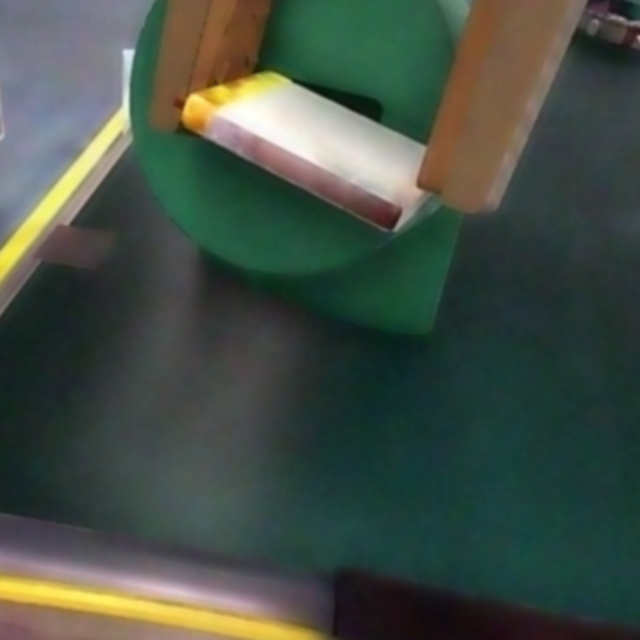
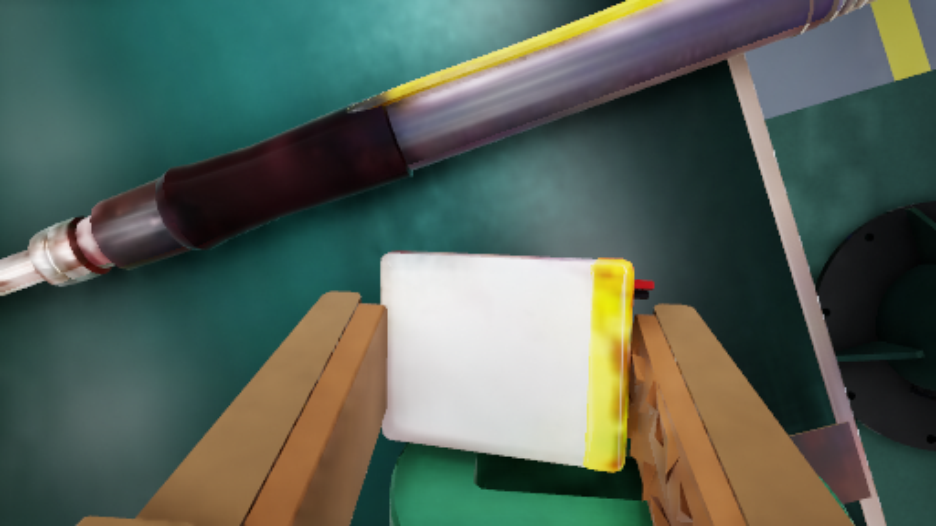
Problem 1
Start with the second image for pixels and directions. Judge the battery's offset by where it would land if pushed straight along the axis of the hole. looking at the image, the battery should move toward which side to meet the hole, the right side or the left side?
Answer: the right side
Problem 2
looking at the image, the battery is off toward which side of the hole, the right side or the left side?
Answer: the left side
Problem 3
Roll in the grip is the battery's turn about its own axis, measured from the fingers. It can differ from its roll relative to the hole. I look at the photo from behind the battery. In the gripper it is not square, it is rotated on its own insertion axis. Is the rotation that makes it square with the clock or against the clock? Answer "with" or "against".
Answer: against
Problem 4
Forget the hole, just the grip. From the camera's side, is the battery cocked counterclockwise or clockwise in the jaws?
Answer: clockwise
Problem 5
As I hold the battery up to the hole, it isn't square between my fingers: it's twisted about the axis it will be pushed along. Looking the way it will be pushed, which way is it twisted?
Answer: Clockwise
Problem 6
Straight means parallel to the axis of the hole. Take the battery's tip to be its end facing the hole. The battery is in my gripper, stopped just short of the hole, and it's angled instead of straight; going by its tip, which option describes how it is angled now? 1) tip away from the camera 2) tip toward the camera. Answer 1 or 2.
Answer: 2
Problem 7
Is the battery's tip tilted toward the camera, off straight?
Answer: Yes.
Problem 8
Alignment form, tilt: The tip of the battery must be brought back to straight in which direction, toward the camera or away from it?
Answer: The tip must be brought back 12° away from the camera.
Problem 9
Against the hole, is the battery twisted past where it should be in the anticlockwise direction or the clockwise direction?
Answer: clockwise
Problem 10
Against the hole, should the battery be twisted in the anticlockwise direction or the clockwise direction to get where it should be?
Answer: anticlockwise
